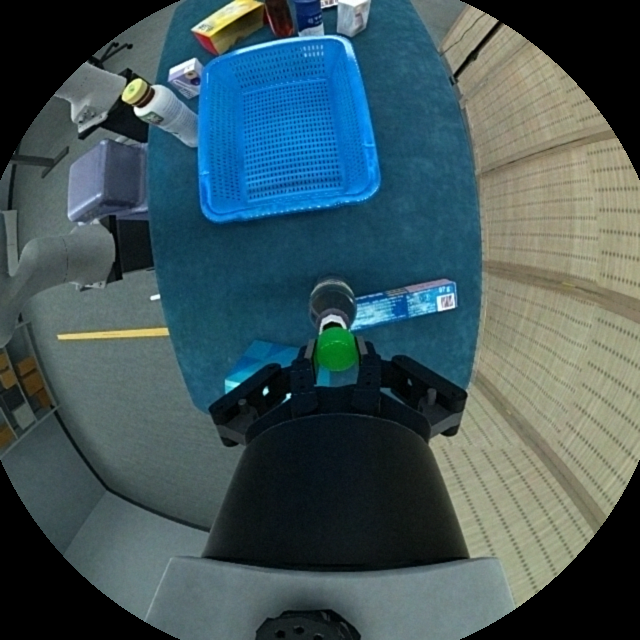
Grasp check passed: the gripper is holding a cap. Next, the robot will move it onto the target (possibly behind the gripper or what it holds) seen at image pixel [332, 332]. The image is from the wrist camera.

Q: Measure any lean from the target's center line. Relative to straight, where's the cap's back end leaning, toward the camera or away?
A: It's leaning away from the camera.

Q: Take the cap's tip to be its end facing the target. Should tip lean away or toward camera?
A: away

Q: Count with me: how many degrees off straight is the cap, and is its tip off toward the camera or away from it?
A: 15 degrees, toward the camera.

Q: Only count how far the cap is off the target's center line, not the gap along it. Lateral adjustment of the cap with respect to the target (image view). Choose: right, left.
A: Left

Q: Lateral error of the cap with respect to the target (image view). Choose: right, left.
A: Right

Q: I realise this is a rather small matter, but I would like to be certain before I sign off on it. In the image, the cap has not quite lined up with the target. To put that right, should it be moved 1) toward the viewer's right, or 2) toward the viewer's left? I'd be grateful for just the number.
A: 2
